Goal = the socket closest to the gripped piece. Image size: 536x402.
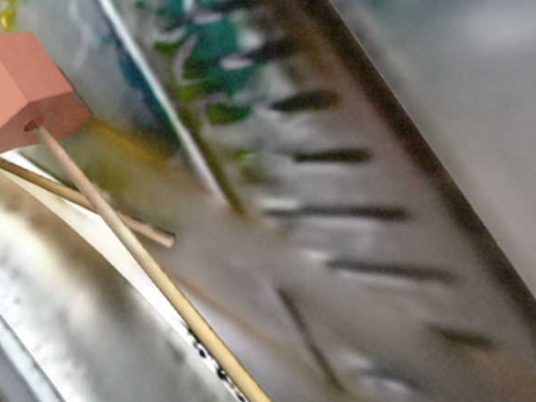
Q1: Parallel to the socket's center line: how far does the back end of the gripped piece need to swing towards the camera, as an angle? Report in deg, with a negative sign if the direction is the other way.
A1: 2.7

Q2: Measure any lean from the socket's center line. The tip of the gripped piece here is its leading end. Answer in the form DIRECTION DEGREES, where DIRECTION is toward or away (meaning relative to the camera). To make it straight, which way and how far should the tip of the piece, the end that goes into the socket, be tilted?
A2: away 2.7

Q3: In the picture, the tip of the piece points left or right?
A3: left

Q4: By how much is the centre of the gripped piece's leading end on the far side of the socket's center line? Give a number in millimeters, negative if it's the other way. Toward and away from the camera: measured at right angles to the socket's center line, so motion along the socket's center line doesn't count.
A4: 0.3
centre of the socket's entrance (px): [35, 123]
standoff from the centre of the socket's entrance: 1.7 mm
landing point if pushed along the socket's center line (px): [35, 124]
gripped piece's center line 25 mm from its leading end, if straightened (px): [73, 182]
